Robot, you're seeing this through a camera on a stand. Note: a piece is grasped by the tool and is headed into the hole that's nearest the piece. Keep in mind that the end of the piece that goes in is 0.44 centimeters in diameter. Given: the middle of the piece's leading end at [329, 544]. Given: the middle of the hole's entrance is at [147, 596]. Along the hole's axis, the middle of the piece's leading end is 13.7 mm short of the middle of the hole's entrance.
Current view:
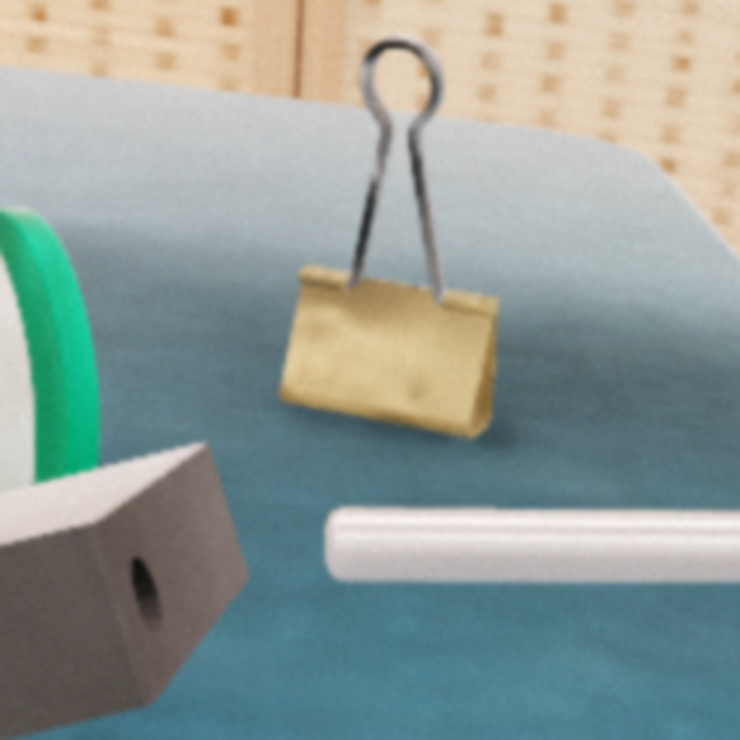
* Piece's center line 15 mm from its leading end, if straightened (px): [569, 485]
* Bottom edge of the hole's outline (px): [158, 635]
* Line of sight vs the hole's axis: 75°

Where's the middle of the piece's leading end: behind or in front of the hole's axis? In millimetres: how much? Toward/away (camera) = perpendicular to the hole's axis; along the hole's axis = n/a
7 mm in front

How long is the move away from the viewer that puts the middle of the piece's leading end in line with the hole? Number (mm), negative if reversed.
7
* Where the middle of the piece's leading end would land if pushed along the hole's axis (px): [115, 597]

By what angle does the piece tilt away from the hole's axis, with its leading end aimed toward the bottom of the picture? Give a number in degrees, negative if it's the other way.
-14
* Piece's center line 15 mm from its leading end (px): [575, 545]
